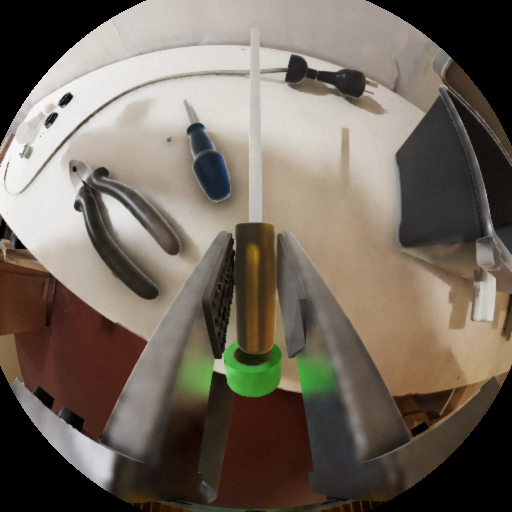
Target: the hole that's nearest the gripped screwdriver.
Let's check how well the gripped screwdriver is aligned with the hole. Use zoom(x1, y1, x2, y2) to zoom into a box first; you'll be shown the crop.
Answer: zoom(170, 210, 350, 390)
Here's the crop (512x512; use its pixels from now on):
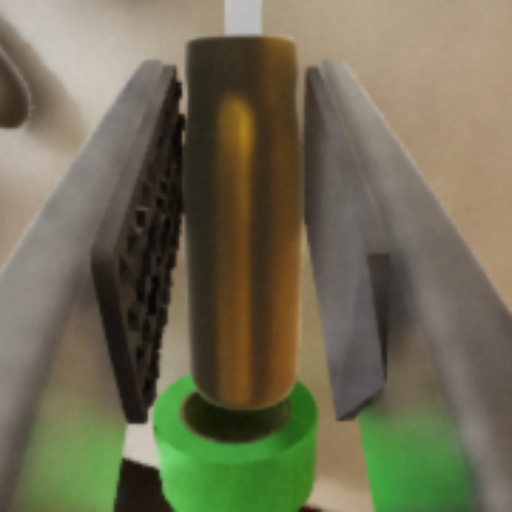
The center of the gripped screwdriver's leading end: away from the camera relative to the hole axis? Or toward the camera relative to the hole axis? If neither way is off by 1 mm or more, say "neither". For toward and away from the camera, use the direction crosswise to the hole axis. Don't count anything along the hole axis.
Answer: toward
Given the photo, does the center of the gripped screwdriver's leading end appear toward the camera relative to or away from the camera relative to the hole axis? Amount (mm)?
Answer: toward, 4.2 mm
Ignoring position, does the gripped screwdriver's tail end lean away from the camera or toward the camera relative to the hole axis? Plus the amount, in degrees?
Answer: away, 2°
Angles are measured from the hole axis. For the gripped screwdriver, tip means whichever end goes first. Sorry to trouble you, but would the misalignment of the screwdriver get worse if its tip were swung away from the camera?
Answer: No
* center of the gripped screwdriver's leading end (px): [244, 390]
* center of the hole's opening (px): [234, 408]
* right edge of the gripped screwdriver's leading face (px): [289, 388]
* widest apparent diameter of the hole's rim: 103 px
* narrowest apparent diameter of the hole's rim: 61 px
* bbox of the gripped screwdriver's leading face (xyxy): [198, 366, 289, 416]
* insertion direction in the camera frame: [0.03, 0.99, 0.16]
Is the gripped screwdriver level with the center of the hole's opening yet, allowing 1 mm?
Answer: no
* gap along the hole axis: 7.9 mm
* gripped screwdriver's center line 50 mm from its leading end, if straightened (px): [234, 130]
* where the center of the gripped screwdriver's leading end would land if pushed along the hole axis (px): [245, 420]
